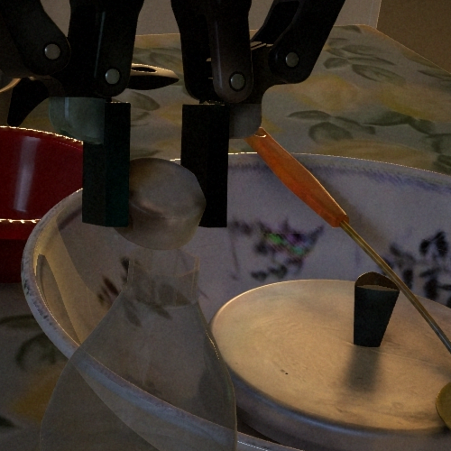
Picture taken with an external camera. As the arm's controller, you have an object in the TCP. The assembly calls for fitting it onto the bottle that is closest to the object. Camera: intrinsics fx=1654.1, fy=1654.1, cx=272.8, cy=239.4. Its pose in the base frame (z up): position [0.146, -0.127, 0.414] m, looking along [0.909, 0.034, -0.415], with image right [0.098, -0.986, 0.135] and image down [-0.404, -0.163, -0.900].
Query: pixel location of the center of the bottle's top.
[164, 260]
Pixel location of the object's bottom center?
[150, 220]
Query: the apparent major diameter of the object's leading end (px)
94 px
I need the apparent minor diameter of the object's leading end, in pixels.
59 px
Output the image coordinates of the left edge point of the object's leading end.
[104, 208]
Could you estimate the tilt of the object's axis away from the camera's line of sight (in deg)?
50.4 degrees
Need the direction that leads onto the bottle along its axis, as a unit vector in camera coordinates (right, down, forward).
[-0.13, 0.90, 0.41]
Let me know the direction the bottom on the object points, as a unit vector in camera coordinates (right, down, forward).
[-0.30, 0.72, 0.63]
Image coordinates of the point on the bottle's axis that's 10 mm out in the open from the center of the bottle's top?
[168, 230]
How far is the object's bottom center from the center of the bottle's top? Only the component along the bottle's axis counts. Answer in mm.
14 mm
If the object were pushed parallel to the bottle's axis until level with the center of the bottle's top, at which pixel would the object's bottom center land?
[145, 260]
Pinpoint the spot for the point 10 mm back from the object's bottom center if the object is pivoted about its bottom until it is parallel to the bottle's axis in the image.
[153, 189]
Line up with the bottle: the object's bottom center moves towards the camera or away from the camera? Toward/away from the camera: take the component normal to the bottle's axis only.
away
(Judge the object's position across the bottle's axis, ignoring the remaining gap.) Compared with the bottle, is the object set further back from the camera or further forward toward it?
Further forward
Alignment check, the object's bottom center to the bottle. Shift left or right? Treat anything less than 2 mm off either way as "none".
right
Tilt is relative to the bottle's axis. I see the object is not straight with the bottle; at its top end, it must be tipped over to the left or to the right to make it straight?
It must be tipped to the left.
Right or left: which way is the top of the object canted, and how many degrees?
Right, 9.8 degrees
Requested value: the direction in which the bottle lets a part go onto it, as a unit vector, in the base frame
[0.00, 0.00, -1.00]
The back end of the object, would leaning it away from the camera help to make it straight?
Yes
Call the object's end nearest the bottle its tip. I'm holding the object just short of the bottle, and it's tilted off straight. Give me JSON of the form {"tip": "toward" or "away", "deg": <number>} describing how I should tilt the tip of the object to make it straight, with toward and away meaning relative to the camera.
{"tip": "toward", "deg": 15.9}
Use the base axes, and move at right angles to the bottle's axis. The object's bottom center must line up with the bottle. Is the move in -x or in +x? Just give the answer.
+x
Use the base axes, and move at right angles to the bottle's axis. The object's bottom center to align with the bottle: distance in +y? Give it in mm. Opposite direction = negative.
-6
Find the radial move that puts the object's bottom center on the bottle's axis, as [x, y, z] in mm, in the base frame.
[2.7, -5.5, 0.0]
